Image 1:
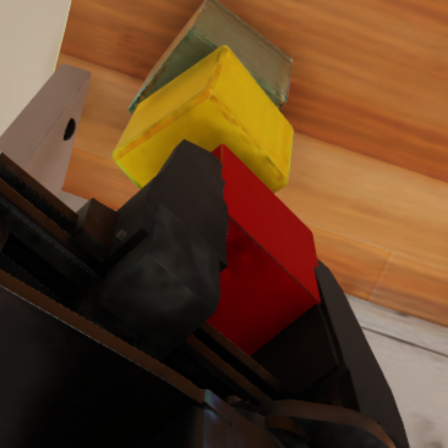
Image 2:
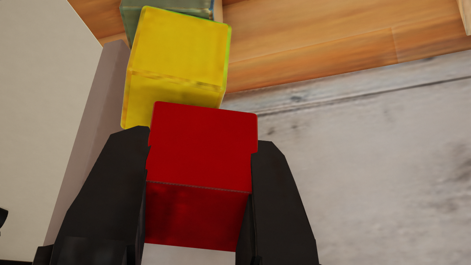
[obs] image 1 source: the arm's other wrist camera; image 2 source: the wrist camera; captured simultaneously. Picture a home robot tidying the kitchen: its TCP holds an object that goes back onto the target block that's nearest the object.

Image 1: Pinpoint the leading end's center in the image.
(220,226)
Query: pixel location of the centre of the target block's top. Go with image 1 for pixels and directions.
(198,172)
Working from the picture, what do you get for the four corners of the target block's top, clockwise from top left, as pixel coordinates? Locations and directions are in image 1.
(107,157), (209,88), (290,187), (189,248)
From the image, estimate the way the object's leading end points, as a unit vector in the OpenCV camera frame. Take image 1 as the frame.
[-0.03, -0.38, 0.92]
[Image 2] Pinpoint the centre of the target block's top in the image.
(169,111)
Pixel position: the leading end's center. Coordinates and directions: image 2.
(200,139)
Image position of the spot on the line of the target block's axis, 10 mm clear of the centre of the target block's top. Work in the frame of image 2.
(165,138)
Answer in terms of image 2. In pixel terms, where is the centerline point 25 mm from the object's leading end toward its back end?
(195,207)
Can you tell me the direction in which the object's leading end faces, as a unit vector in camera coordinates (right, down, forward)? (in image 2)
[0.01, -0.72, 0.69]
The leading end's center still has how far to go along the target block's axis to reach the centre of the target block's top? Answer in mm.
7.5 mm
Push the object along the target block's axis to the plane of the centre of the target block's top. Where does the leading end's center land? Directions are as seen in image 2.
(203,120)
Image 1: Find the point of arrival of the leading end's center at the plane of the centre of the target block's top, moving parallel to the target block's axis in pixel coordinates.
(224,208)
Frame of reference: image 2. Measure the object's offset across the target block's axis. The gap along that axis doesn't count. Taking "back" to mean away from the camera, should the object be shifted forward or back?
forward
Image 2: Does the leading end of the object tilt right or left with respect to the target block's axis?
left
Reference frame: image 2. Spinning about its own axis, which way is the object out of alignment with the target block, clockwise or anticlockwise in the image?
It's out anticlockwise.
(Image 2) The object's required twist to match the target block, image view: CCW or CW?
CW
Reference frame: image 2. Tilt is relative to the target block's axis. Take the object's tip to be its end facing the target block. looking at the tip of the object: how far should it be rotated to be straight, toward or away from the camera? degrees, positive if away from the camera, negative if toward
-7°
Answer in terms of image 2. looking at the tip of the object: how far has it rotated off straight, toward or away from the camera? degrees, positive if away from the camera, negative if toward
+7°
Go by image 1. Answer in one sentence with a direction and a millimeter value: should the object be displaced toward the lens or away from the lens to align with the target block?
It should be displaced 7.2 mm toward the lens.
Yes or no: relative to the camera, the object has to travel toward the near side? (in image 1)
Yes
